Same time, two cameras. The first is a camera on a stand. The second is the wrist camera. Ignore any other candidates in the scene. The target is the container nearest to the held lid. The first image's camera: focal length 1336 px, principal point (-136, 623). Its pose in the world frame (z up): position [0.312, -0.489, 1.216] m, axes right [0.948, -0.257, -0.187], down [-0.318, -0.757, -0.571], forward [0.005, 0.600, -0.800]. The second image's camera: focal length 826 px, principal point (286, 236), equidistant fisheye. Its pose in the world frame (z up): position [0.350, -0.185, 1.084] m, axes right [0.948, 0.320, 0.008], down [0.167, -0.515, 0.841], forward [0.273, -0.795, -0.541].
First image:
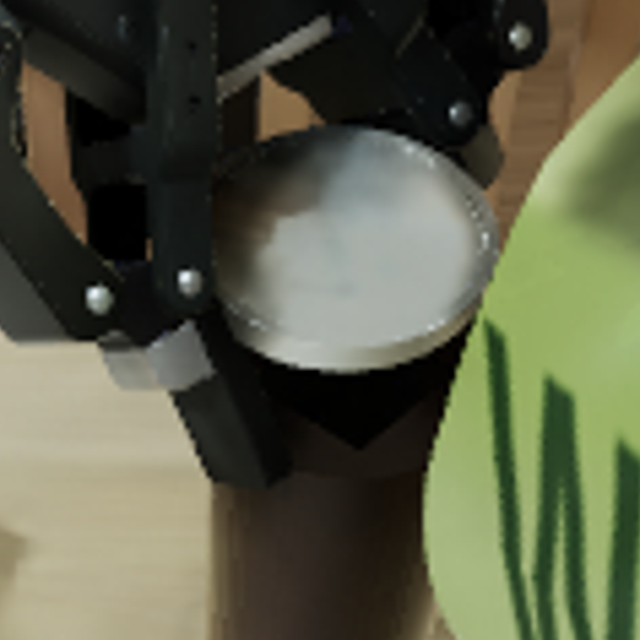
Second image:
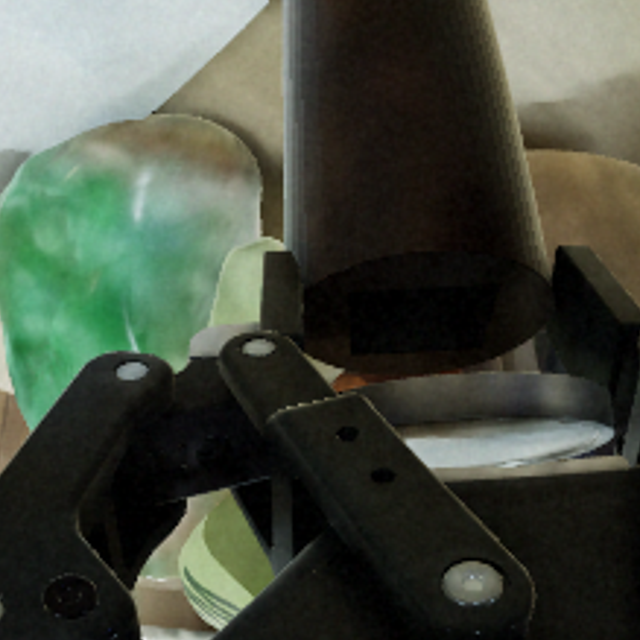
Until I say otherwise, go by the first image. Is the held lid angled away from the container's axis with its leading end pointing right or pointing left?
left

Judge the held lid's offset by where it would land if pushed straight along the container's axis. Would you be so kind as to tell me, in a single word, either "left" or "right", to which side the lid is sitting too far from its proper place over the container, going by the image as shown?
left

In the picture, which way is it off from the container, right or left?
left

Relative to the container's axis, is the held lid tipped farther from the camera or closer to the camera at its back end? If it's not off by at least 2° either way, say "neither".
closer

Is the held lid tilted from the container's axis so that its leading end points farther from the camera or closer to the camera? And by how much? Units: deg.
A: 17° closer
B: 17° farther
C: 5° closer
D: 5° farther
D

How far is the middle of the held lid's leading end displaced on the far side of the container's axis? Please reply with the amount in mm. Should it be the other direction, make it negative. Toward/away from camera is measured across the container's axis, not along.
8.2
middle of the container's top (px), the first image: (350, 376)
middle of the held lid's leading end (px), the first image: (333, 256)
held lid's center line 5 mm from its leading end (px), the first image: (338, 238)
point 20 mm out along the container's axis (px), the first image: (361, 301)
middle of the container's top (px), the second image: (420, 322)
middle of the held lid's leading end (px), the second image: (452, 414)
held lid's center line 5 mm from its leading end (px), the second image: (454, 441)
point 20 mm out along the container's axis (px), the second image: (429, 416)
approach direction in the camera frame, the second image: [-0.01, -0.84, 0.54]
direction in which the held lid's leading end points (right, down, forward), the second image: [0.00, -0.91, 0.42]
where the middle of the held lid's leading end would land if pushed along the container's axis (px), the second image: (440, 298)
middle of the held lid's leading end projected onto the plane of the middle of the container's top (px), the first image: (322, 346)
